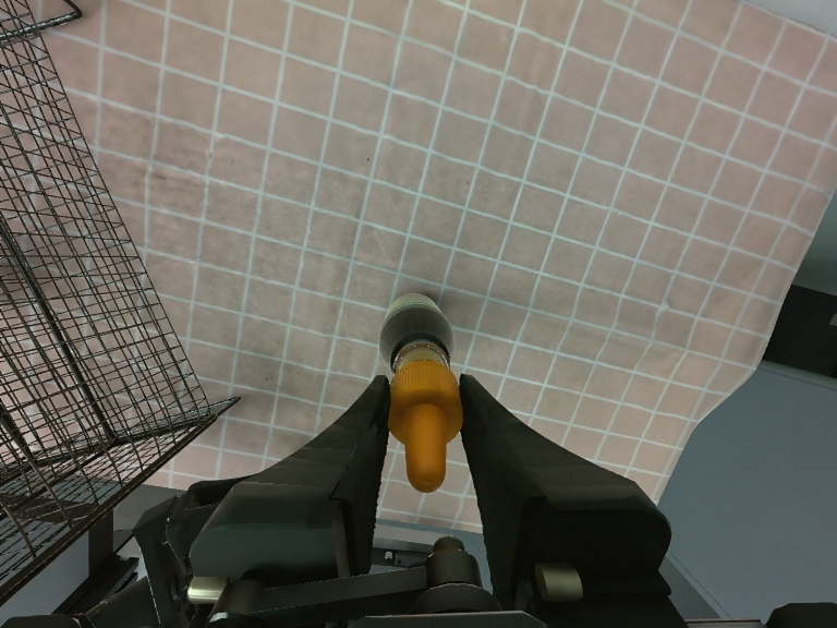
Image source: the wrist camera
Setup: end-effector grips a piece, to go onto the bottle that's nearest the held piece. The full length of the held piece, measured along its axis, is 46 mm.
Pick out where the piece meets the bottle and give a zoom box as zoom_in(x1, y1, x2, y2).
zoom_in(320, 290, 530, 500)
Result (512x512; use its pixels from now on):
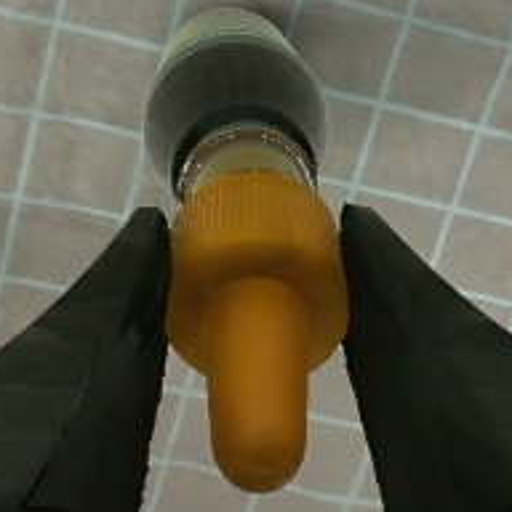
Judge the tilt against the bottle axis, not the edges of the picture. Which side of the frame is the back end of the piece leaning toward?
Left
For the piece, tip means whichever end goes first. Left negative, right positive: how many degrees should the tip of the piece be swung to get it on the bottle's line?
-4°
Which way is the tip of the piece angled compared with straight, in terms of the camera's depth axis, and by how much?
Toward the camera, 8°
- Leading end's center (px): [254, 243]
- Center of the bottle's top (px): [252, 231]
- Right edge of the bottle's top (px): [318, 220]
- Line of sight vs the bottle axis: 26°
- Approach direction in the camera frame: [-0.05, -0.18, 0.98]
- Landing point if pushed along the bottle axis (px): [252, 231]
